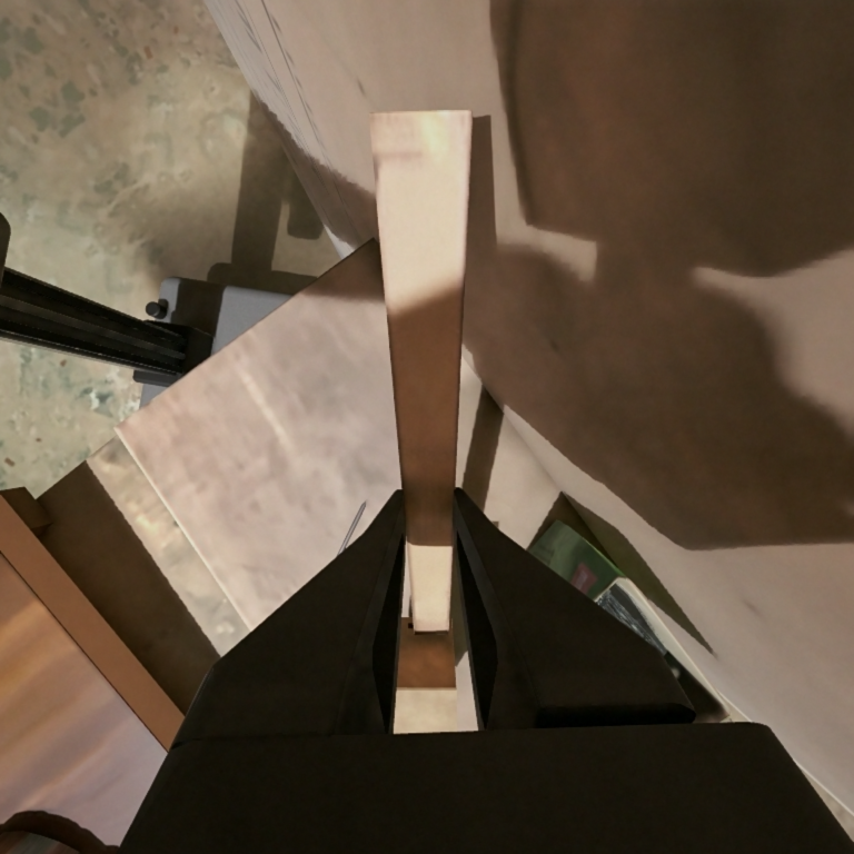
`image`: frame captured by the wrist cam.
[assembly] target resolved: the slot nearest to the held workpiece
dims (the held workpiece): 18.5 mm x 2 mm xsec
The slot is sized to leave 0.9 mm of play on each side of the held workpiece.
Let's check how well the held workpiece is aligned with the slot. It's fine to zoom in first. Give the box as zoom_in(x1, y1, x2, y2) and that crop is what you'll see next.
zoom_in(310, 460, 520, 670)
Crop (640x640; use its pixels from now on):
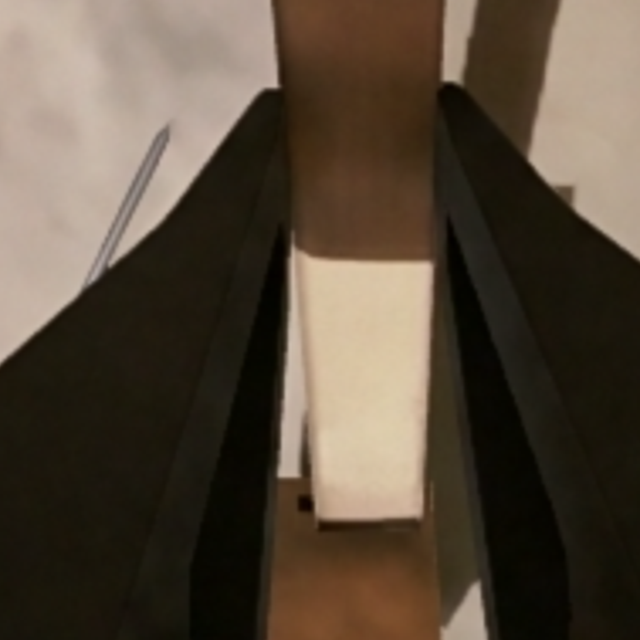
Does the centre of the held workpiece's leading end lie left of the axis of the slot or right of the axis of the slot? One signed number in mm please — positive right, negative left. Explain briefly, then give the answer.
Leading end at x=369, y=526, slot at x=349, y=503
Gap along the axis ≈ 3.4 mm
Pushed straight in, it lands at x=369, y=541
Its miss has a component of 18.7 px right
Scale that way ≈ 5.48 px/mm
Offset = 18.7 / 5.48 = 3.4 mm
Answer: +3.4
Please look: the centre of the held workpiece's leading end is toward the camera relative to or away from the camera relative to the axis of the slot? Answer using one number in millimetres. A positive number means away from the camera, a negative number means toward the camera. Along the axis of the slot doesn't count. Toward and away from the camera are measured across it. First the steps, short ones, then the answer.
Leading end at x=369, y=526, slot at x=349, y=503
Gap along the axis ≈ 3.4 mm
Pushed straight in, it lands at x=369, y=541
Its miss has a component of 39.1 px toward the camera
Scale that way ≈ 4.77 px/mm
Offset = 39.1 / 4.77 = 8.2 mm
Answer: -8.2
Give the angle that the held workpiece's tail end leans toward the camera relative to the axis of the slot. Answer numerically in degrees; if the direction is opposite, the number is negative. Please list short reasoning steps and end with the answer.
If it were straight, the held workpiece would be seen about 43° from end-on
It's seen about 23° from end-on
Its tail end leans 43 - 23 = 20° toward the camera, so its leading end points away from the camera
Answer: +20
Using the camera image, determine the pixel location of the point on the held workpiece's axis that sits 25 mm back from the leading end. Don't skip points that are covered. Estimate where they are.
x=367, y=456
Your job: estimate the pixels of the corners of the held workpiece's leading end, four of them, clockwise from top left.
x=317, y=521, x=421, y=519, x=421, y=532, x=317, y=533
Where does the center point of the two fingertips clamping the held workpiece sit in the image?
x=361, y=125
